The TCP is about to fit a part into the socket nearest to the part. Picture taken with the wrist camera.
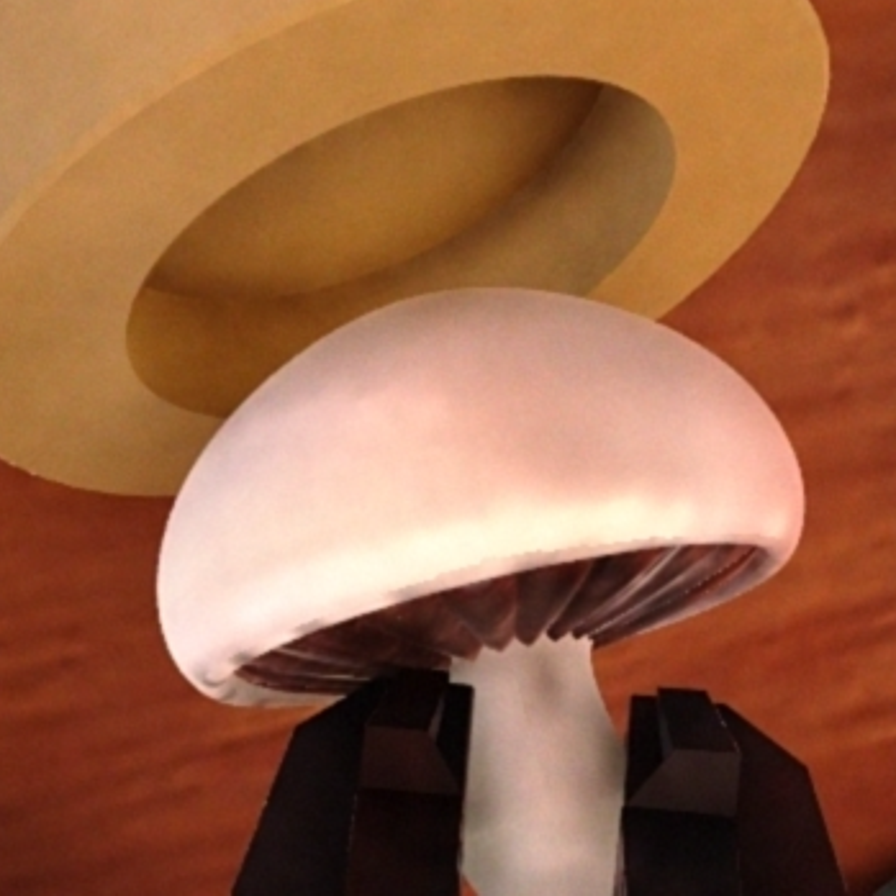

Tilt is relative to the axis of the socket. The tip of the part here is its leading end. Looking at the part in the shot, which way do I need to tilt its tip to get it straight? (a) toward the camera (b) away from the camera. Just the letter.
b
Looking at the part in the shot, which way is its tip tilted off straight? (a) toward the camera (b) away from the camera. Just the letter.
a
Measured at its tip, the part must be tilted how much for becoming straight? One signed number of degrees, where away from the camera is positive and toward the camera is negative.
+6.8°
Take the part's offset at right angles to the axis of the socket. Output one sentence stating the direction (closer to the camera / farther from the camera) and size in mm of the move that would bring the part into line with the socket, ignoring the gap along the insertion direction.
Move it 3.3 mm closer to the camera.
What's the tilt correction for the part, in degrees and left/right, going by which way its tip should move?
9.5° left
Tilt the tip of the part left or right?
Left
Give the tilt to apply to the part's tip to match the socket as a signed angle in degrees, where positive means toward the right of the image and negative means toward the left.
-9.5°
